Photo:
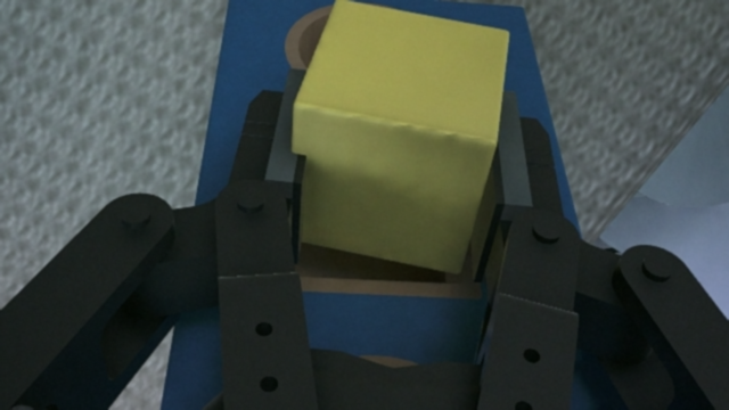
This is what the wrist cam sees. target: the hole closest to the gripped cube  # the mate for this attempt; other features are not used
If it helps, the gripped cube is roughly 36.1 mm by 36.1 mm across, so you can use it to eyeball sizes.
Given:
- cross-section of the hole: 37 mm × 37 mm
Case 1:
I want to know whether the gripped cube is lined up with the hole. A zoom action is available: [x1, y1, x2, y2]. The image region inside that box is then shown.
[150, 10, 550, 410]
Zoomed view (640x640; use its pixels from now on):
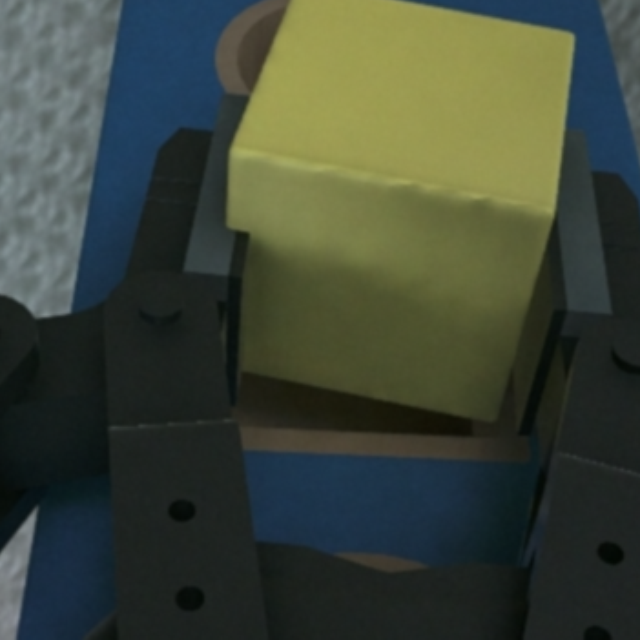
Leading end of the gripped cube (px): (380, 300)
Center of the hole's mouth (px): (355, 324)
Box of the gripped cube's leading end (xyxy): [218, 192, 521, 426]
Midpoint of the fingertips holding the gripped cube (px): (393, 193)
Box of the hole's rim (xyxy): [213, 222, 500, 438]
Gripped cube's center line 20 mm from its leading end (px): (398, 189)
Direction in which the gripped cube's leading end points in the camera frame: [-0.09, 0.69, 0.72]
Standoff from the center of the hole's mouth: 0.0026 m
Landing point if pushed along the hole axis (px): (377, 313)
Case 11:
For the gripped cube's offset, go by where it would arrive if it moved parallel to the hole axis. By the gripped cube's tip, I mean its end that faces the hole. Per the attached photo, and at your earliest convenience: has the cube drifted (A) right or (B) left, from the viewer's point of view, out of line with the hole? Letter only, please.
A
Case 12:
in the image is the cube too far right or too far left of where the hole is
too far right
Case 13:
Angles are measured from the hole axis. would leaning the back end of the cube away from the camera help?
no
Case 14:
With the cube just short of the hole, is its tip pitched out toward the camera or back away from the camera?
Out toward the camera
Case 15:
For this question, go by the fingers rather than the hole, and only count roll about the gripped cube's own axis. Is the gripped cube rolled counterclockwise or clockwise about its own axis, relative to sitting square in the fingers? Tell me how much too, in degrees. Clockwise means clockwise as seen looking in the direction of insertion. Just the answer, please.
8° clockwise
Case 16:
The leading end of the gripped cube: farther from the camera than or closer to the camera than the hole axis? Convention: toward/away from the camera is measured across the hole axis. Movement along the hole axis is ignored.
Farther
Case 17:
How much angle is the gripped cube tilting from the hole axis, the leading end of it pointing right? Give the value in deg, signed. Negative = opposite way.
0
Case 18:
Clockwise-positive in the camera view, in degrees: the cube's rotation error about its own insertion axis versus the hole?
12°
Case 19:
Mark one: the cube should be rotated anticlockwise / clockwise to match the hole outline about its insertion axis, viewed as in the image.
anticlockwise
